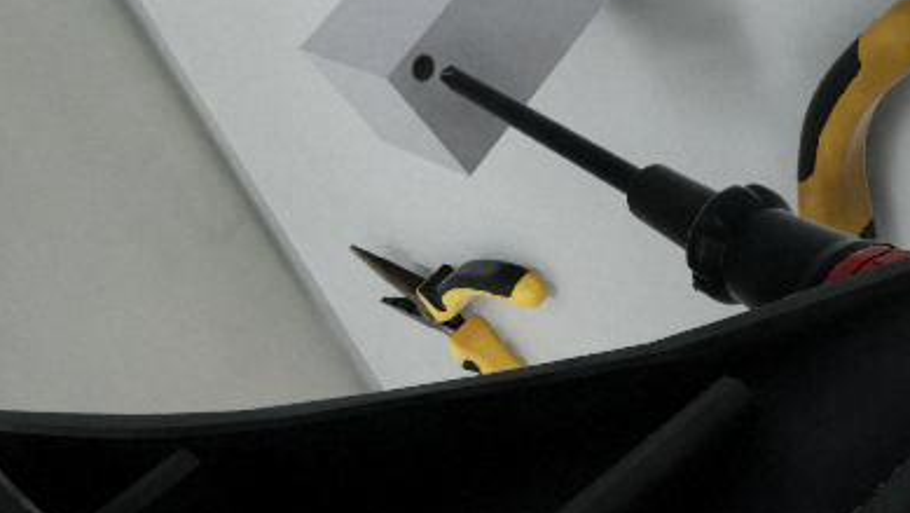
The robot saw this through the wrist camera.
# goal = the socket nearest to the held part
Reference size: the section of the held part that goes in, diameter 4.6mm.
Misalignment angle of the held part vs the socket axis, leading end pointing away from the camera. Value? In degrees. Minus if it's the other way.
9.2
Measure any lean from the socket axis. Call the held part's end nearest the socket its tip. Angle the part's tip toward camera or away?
toward
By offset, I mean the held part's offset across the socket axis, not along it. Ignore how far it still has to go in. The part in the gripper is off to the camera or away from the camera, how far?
To the camera, 3.2 mm.
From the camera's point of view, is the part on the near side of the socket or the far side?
The near side.
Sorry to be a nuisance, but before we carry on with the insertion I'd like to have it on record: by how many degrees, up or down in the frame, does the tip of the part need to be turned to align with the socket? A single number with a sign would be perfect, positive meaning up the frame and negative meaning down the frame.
-6.2°
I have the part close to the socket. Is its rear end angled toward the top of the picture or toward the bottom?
Bottom
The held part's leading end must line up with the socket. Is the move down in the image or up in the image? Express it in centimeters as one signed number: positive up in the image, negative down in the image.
-0.04
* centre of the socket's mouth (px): [423, 68]
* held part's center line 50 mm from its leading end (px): [577, 150]
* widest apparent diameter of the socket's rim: 27 px
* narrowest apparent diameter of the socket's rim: 21 px
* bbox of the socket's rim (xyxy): [412, 55, 434, 81]
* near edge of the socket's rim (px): [413, 65]
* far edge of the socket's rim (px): [433, 71]
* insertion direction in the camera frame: [-0.62, -0.18, 0.76]
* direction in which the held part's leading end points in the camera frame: [-0.46, -0.24, 0.86]
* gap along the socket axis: 1.03 cm
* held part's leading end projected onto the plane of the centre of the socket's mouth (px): [412, 62]
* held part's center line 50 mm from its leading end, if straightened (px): [623, 129]
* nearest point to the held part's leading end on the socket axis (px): [453, 77]
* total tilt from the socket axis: 11.1°
